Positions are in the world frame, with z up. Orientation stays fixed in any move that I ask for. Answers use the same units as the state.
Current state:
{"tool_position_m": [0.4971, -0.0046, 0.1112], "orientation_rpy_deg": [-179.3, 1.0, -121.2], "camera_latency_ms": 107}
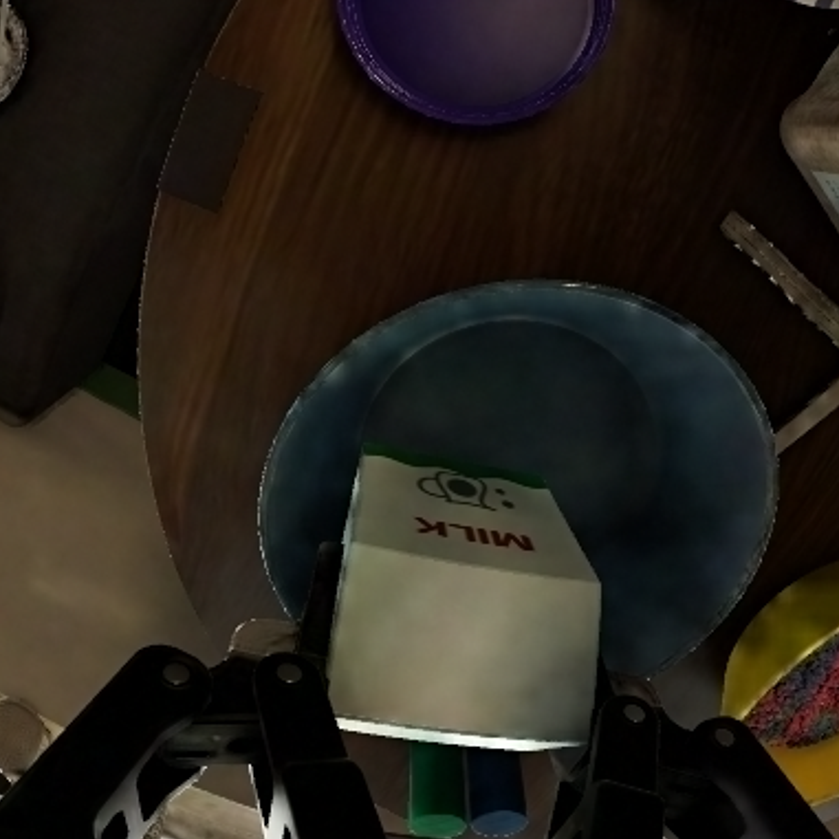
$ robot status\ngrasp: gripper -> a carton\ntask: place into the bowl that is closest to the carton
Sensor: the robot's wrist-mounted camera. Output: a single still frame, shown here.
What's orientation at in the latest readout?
[-179.3, 1.0, -121.2]
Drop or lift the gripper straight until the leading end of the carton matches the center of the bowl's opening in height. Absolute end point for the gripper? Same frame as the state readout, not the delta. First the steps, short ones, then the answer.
Now at [0.4971, -0.0046, 0.1112]
Move by [0.0000, 0.0000, -0.0189]
x: 0.4971 + 0.0000 = 0.4971
y: -0.0046 + 0.0000 = -0.0046
z: 0.1112 - 0.0189 = 0.0923
Answer: [0.4971, -0.0046, 0.0923]
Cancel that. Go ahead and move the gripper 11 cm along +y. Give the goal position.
[0.4971, 0.1054, 0.1112]
